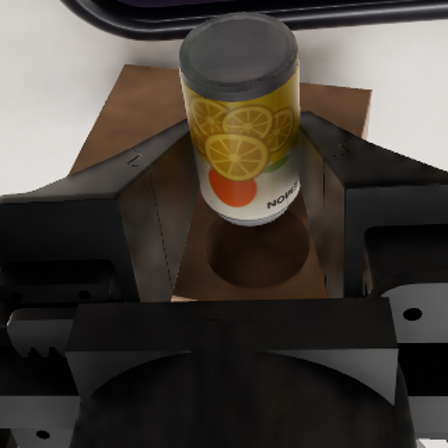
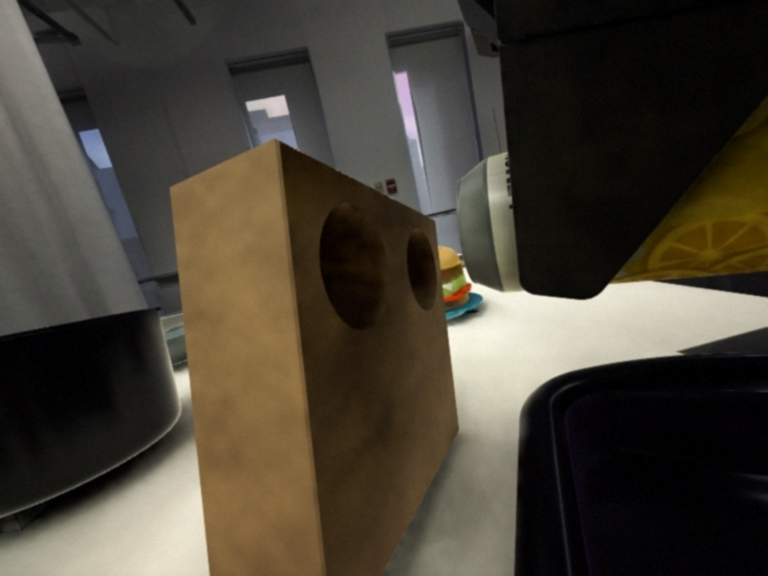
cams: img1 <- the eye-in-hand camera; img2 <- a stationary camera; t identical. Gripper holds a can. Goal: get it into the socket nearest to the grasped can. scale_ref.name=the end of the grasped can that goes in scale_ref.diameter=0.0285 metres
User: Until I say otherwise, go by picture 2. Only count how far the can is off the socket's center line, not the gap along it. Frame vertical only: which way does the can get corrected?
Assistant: Toward the bottom
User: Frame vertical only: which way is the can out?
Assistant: Toward the top
